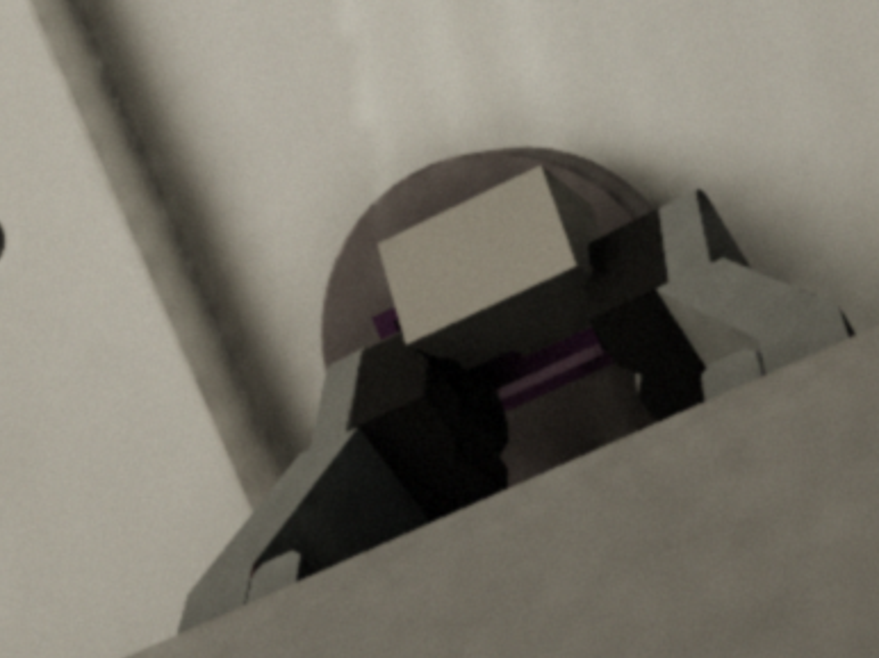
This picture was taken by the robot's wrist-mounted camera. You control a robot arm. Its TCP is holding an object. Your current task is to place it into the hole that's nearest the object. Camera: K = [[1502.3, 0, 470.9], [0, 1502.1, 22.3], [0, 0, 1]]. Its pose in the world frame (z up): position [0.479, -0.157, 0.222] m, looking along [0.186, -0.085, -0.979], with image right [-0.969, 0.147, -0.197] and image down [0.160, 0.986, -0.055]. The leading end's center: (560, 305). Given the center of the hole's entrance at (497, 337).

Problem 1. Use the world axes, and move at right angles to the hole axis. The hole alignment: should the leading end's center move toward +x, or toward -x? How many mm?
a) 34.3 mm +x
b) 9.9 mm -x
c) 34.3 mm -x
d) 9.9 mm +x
d
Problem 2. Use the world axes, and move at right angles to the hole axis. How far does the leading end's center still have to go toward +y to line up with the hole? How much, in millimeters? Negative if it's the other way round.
3.7
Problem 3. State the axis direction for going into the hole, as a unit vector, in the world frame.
[0.00, 0.00, -1.00]
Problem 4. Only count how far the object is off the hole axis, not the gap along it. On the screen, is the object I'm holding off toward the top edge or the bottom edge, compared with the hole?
top
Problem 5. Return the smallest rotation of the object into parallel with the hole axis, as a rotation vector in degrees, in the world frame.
[-21, -11, 0]
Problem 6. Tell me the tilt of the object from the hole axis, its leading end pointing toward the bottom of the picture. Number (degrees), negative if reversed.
19
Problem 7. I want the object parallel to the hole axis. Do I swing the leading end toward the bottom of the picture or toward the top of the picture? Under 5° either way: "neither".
up
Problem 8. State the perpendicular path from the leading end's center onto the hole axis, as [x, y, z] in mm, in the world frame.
[9.9, 3.7, 0.0]
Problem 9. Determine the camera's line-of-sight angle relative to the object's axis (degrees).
25°
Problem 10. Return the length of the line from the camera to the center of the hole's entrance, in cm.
19.8 cm
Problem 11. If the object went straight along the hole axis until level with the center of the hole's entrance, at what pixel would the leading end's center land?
(568, 298)
